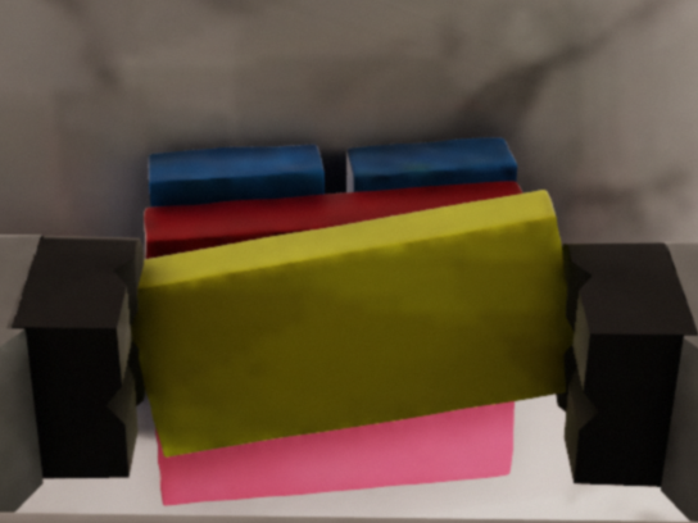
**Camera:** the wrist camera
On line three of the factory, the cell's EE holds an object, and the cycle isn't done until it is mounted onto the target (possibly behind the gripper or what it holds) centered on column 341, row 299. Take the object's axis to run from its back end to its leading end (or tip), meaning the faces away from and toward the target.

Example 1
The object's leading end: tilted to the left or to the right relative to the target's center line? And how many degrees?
Right, 6 deg

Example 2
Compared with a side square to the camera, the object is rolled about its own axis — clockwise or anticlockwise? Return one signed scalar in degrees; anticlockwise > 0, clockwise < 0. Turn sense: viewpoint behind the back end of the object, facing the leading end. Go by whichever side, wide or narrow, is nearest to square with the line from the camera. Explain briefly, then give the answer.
Across its leading end, its midline runs from (149, 343) to (561, 273)
Square to the camera, that would run from (144, 310) to (563, 306)
So it's rolled about 10° anticlockwise
So: 10

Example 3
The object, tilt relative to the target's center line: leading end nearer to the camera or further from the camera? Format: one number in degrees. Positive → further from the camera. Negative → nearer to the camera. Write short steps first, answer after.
If it were straight, the object would be seen about 37° from end-on
It's seen about 28° from end-on
Its back end leans 37 - 28 = 9° nearer to the camera, so its leading end points further from the camera
So: 9

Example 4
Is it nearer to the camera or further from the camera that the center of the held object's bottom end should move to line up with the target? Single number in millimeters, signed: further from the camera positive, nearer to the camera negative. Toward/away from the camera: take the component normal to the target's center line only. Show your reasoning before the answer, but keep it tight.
Leading end at (353, 308), target at (341, 299)
Gap along the axis ≈ 12.0 mm
Pushed straight on, it lands at (337, 244)
Its miss has a component of 54.3 px nearer to the camera
Scale that way ≈ 7.37 px/mm
Offset = 54.3 / 7.37 = 7.4 mm
So: 7.4

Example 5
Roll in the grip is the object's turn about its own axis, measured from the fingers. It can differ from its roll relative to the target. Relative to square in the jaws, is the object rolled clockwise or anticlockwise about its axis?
Anticlockwise

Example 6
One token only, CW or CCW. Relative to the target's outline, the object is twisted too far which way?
CCW

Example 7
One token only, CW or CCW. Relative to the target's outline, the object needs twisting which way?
CW
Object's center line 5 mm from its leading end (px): (353, 332)
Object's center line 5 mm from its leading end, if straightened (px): (359, 338)
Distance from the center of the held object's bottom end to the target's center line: 7.4 mm
